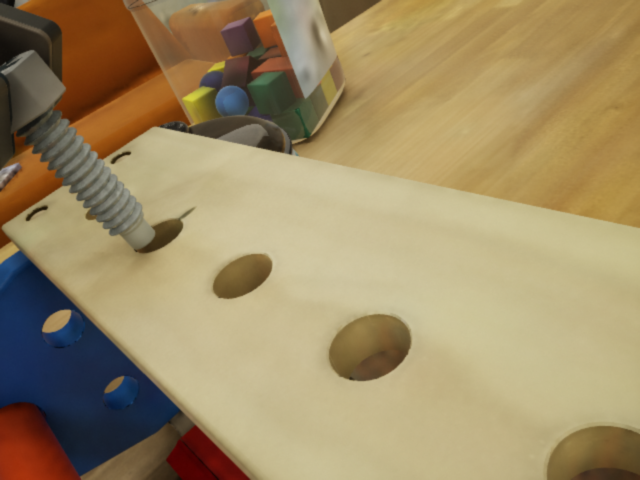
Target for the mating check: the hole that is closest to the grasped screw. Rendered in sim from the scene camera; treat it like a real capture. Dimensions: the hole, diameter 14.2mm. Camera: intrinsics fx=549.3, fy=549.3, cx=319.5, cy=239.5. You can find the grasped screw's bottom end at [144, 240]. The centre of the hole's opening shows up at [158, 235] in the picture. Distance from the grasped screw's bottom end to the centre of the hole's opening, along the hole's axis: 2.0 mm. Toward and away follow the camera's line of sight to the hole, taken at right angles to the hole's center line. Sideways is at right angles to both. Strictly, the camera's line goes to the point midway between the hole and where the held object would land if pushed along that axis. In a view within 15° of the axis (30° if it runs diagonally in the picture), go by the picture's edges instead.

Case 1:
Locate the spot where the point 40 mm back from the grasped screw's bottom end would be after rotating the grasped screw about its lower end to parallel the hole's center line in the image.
[52, 106]
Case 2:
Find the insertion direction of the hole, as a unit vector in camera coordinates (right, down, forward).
[0.34, 0.76, 0.56]
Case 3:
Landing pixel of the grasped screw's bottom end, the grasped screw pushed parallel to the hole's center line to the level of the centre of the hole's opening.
[148, 246]
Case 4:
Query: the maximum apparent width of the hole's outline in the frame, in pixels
54 px
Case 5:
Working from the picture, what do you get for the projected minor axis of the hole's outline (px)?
23 px
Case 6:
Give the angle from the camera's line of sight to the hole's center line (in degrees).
65°
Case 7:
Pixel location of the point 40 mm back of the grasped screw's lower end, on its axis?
[33, 117]
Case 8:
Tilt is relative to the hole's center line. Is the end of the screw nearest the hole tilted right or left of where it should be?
right
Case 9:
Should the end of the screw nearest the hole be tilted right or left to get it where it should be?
left
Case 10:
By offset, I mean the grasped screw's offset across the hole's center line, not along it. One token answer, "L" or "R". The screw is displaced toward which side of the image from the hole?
L
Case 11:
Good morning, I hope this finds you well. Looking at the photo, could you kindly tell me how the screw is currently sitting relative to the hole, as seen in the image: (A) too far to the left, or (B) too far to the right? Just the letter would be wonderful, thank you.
A
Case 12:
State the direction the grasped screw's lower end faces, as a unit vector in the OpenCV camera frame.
[0.44, 0.69, 0.57]
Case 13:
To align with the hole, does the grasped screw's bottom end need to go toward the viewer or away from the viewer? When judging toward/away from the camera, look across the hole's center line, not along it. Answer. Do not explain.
away
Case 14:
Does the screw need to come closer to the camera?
No.
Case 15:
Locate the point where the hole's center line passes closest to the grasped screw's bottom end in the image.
[155, 229]
